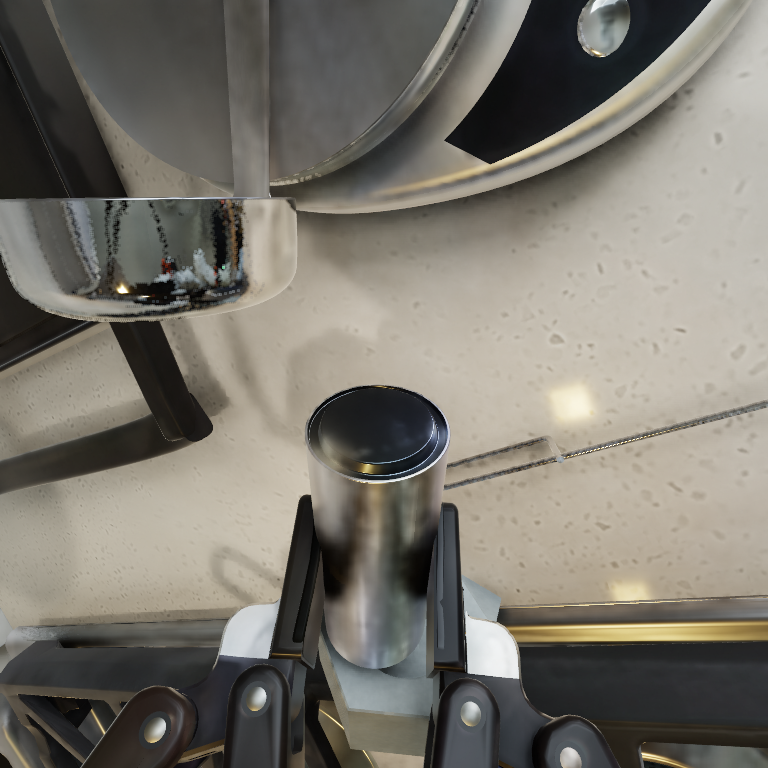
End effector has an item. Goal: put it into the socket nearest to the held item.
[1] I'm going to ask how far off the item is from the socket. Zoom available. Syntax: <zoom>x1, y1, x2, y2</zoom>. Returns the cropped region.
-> <zoom>270, 358, 680, 768</zoom>
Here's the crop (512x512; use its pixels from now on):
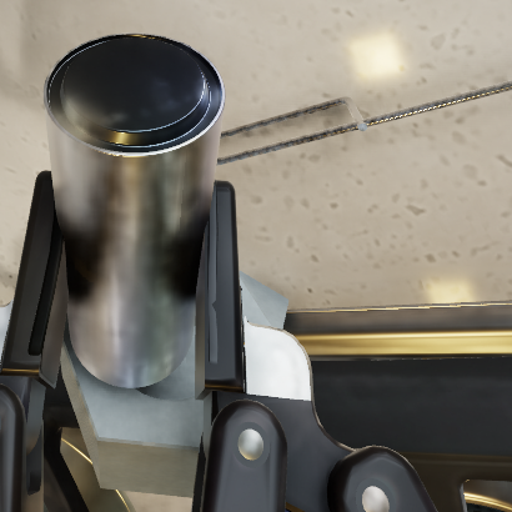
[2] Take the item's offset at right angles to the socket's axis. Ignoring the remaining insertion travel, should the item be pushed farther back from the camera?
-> Yes.
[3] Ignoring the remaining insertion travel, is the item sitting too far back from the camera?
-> No.
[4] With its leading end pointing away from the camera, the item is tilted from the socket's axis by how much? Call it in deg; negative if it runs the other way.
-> 0.7
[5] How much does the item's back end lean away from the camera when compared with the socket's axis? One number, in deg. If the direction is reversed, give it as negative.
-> -0.7
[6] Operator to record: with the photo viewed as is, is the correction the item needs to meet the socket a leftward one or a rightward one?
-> Rightward
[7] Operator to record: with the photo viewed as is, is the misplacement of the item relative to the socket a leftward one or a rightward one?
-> Leftward
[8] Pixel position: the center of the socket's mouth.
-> (168, 332)
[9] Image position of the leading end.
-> (131, 321)
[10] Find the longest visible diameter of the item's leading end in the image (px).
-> 124 px
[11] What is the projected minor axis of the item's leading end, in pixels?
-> 122 px
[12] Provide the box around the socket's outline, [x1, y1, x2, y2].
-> [106, 274, 231, 400]
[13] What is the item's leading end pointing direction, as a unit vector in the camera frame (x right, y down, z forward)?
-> [-0.02, 0.80, 0.60]
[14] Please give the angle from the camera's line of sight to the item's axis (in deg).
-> 27.3°
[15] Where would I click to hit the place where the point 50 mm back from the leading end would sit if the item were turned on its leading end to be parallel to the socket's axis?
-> (132, 191)
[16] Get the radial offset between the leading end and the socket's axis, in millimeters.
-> 9.5 mm
